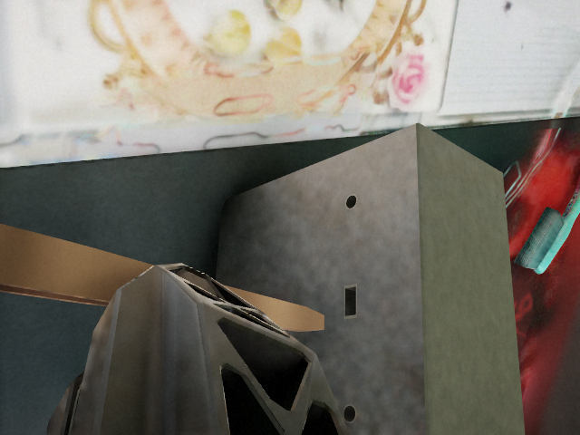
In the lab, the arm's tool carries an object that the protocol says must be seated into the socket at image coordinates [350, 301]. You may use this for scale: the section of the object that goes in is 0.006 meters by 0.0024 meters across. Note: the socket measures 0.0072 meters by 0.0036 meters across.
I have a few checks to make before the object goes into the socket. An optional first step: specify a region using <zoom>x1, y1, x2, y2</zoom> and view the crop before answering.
<zoom>240, 260, 390, 410</zoom>
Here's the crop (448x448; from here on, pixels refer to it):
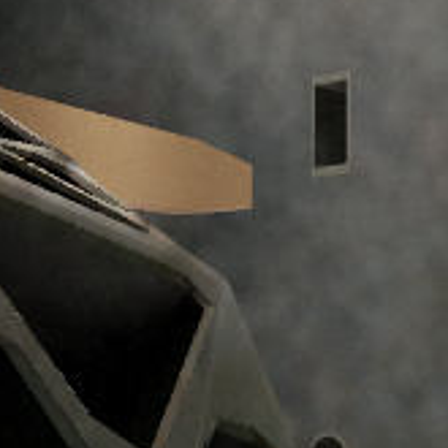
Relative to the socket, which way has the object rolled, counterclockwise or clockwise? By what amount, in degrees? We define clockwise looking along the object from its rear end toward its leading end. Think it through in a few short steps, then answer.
Across its leading end, its midline runs from (240, 212) to (240, 163)
Matched to the socket, that would run from (239, 212) to (240, 163)
So it's rolled about 2° counterclockwise
Answer: 2° counterclockwise
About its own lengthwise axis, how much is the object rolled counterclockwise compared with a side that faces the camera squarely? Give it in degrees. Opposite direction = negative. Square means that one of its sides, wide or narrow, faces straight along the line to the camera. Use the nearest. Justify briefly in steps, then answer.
Across its leading end, its midline runs from (240, 212) to (240, 163)
Square to the camera, that would run from (235, 212) to (244, 163)
So it's rolled about 15° counterclockwise
Answer: 15
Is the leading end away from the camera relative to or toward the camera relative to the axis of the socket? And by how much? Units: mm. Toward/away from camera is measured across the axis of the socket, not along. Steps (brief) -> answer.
Leading end at (240, 188), socket at (330, 123)
Gap along the axis ≈ 15.6 mm
Pushed straight in, it lands at (375, 215)
Its miss has a component of 62.6 px toward the camera
Scale that way ≈ 9.03 px/mm
Offset = 62.6 / 9.03 = 6.9 mm
Answer: 6.9 mm toward
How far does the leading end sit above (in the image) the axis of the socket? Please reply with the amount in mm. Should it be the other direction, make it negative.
-6.5
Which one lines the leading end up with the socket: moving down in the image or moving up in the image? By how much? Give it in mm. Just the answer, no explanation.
6.5 mm up
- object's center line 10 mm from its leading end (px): (141, 168)
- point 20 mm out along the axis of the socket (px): (157, 80)
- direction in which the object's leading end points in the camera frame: [0.75, 0.25, 0.62]
